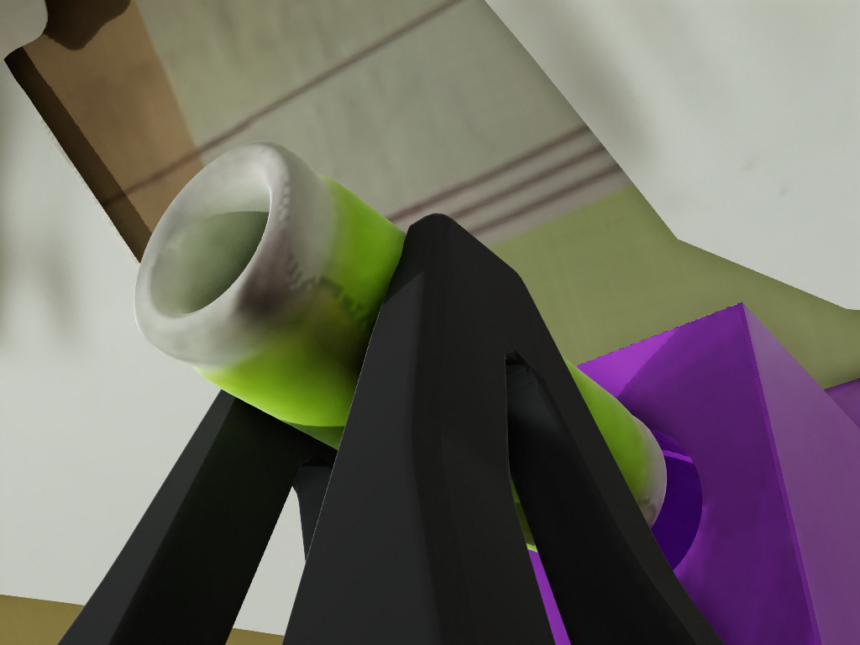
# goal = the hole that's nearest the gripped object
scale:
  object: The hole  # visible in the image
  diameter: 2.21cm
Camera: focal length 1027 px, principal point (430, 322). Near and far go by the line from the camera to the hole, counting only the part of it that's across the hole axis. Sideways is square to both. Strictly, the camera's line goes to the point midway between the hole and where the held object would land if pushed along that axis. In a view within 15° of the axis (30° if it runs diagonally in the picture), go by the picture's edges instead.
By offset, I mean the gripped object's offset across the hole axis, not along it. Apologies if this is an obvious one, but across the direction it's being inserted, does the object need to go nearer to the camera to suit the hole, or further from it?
nearer
